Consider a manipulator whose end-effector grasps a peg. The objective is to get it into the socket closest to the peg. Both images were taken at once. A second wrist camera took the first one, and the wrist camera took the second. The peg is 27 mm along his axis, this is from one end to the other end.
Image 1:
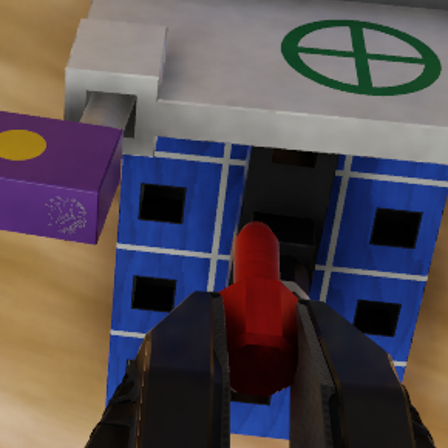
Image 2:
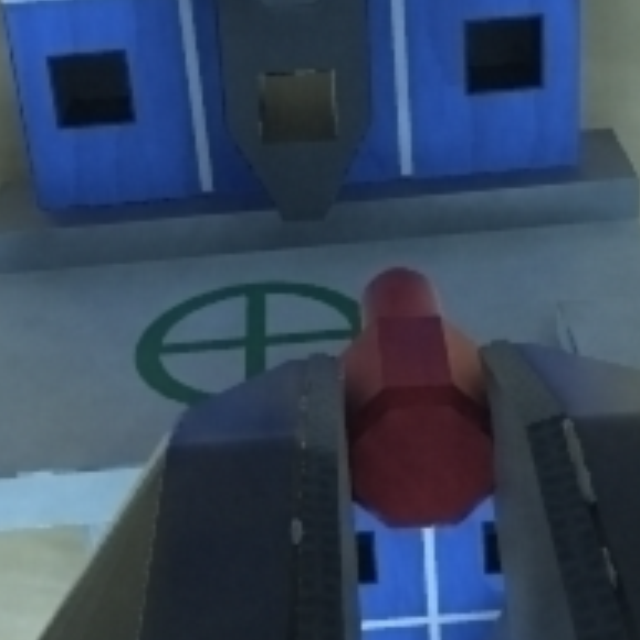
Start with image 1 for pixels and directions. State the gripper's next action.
Tilt the peg's tail end 4° to the near side, pivoting on its leading end. Shift the peg 6.6 mm right and 5.2 mm to the far side. Then push it straight in.

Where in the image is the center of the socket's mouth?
(296, 146)

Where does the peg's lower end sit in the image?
(256, 231)

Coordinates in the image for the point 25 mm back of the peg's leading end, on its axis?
(257, 359)

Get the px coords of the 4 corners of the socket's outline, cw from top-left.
(277, 125), (322, 130), (315, 168), (270, 162)

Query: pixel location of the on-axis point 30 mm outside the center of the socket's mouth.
(302, 255)

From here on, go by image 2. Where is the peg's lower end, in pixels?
(397, 288)

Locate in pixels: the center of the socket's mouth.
(297, 107)

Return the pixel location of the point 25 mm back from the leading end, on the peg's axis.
(419, 450)

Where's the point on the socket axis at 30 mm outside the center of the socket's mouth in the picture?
(304, 245)

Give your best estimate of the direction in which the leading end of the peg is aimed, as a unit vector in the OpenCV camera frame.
[0.01, -0.39, 0.92]

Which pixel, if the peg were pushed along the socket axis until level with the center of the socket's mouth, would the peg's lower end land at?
(373, 139)

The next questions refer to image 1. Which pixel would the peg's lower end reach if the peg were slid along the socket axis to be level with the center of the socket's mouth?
(256, 121)
